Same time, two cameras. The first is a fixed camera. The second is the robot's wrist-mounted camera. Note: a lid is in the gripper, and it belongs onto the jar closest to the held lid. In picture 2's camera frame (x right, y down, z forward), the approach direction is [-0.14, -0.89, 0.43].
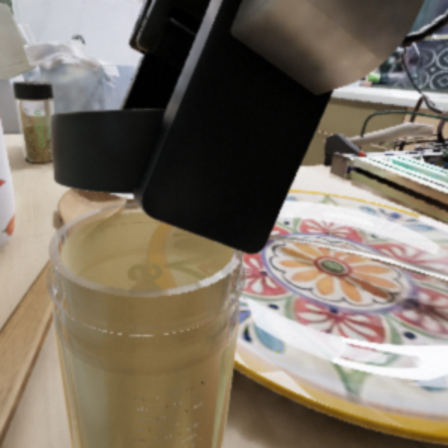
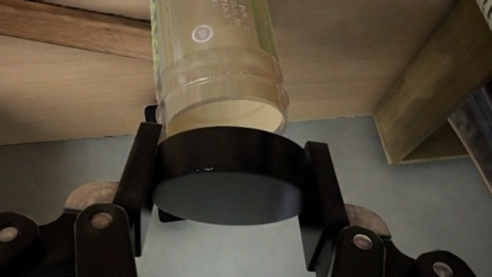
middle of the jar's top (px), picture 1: (149, 237)
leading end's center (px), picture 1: (171, 175)
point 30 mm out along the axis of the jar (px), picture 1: (149, 107)
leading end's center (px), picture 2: (232, 164)
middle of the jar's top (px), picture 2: (226, 131)
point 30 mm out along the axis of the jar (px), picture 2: (237, 214)
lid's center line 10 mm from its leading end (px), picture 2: (230, 193)
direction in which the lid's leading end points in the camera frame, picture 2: [0.03, -0.88, 0.47]
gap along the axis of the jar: 1.5 cm
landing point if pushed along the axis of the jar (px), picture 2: (226, 124)
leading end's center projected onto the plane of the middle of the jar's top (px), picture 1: (169, 234)
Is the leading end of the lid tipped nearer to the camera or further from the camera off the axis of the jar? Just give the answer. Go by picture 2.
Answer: further
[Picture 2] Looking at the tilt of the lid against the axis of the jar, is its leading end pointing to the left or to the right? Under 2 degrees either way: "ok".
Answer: right
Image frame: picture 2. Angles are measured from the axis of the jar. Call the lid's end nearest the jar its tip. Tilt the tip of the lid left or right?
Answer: Left
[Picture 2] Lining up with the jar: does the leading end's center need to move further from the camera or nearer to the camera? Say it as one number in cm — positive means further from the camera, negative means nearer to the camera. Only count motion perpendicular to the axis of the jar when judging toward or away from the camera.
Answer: 0.5
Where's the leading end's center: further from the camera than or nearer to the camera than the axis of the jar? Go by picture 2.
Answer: nearer
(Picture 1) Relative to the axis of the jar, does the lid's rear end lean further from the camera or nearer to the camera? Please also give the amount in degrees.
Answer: further, 10 degrees
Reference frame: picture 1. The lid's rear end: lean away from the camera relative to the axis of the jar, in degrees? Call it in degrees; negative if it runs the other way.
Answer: 10
